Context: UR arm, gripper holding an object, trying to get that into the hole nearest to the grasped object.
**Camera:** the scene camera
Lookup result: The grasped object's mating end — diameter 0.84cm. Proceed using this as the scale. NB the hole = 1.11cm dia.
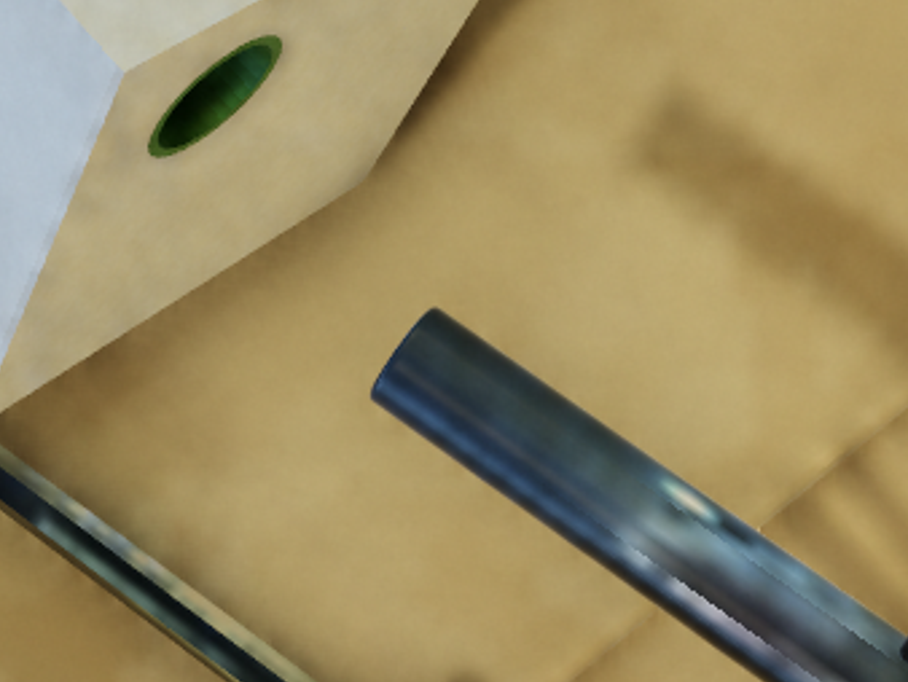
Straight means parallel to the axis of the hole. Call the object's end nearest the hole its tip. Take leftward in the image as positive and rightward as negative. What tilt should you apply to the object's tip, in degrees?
-13°
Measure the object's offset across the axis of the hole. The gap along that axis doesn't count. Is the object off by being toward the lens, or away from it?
Away from the lens, 2.2 mm.
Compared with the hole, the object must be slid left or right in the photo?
Right
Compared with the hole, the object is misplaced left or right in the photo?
Left
